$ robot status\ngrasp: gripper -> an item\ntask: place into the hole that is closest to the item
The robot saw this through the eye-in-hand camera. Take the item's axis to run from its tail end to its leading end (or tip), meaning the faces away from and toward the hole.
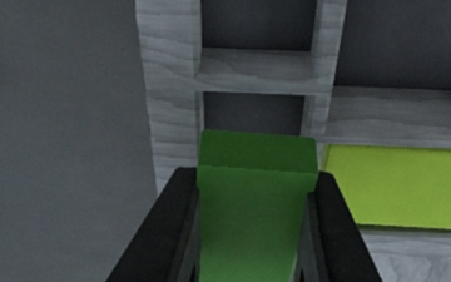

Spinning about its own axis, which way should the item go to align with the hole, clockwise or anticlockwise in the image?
It should go anticlockwise.
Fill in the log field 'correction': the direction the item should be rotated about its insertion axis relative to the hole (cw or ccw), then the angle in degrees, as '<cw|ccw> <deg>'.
ccw 2.9
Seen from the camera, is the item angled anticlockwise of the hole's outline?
No
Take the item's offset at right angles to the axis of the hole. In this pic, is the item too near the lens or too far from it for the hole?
Too near
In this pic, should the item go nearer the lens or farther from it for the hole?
Farther
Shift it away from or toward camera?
Away
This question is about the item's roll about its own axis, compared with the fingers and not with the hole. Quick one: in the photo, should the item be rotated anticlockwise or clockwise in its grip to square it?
It should be rotated anticlockwise in its grip.
